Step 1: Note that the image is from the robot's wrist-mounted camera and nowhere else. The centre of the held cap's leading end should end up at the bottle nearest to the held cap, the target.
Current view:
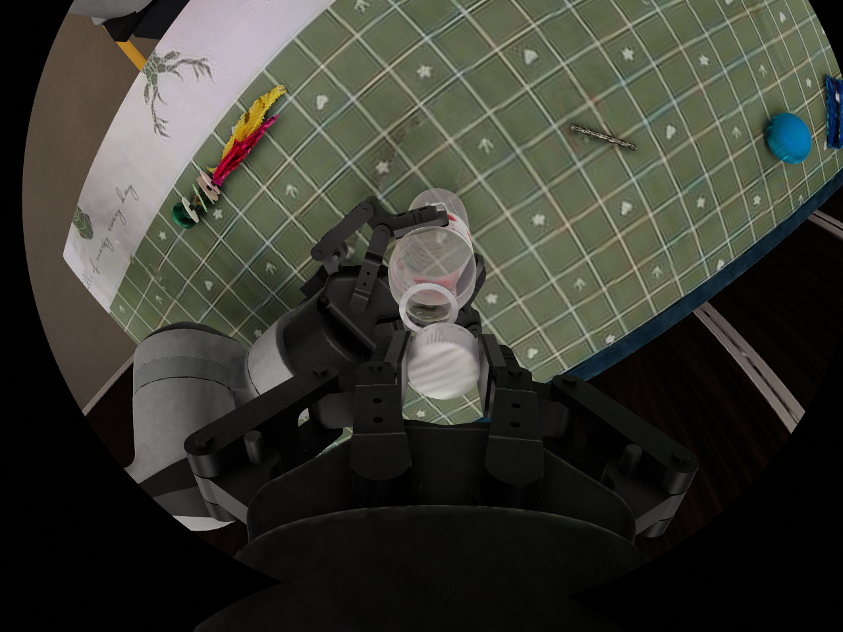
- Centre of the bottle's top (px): x=428, y=310
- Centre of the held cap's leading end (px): x=444, y=351
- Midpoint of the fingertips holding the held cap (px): x=443, y=357
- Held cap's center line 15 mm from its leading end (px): x=443, y=372
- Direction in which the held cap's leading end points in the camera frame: [0.07, -0.49, 0.87]
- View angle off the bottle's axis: 29.7 degrees
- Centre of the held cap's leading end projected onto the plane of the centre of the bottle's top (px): x=444, y=306
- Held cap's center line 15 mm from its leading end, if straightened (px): x=443, y=372
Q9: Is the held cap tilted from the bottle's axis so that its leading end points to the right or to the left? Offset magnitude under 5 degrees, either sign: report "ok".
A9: ok
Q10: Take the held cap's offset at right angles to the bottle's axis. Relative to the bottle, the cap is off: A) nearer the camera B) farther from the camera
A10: A
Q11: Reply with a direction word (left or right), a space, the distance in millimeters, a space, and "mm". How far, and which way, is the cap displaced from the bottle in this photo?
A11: right 8.8 mm
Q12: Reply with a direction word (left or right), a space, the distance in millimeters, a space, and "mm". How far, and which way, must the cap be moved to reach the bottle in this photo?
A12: left 8.8 mm
